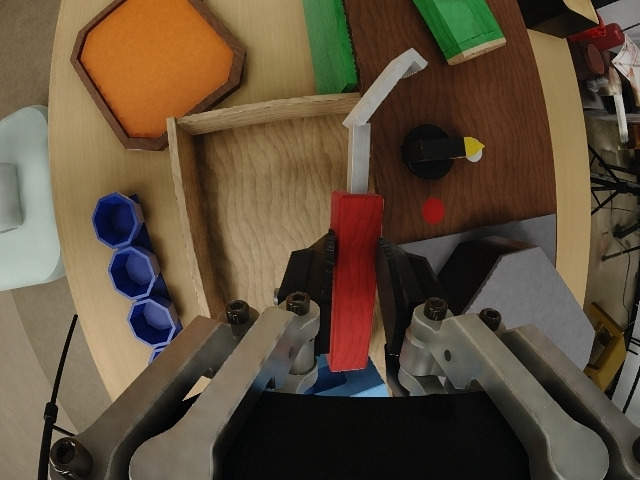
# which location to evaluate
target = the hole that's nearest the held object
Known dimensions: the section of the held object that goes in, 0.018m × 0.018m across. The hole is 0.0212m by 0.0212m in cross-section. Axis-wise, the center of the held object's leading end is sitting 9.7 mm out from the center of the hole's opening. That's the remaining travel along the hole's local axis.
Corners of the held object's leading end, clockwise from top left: (324, 351), (357, 349), (367, 370), (330, 374)
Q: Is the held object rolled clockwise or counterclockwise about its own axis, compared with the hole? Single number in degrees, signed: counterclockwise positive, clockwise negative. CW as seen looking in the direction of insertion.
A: 0
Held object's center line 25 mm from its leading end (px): (348, 318)
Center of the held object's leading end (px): (345, 360)
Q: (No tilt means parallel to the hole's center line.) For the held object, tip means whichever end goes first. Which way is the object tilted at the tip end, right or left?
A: Left
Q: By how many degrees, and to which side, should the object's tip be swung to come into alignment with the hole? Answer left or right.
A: 18 degrees, right
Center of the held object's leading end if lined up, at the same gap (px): (319, 364)
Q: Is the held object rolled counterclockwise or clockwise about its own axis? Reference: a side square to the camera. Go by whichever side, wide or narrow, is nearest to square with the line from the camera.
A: Counterclockwise
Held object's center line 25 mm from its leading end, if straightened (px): (330, 318)
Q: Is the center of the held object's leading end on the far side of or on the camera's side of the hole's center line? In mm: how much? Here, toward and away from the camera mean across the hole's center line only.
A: 5.5 mm to the camera's side
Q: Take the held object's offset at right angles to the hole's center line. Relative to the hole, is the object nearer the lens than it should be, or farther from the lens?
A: Nearer
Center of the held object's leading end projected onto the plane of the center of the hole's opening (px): (350, 375)
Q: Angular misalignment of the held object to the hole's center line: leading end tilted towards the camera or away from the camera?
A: Away
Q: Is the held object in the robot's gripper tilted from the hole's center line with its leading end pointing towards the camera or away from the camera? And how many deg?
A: 8 degrees away
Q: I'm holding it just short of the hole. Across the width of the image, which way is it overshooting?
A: To the right.
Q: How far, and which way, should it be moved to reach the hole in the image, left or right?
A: 12.8 mm left
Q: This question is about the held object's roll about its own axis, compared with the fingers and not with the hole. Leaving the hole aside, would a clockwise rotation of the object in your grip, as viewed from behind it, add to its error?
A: No
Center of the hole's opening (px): (324, 378)
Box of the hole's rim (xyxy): [303, 361, 348, 396]
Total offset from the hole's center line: 13.9 mm
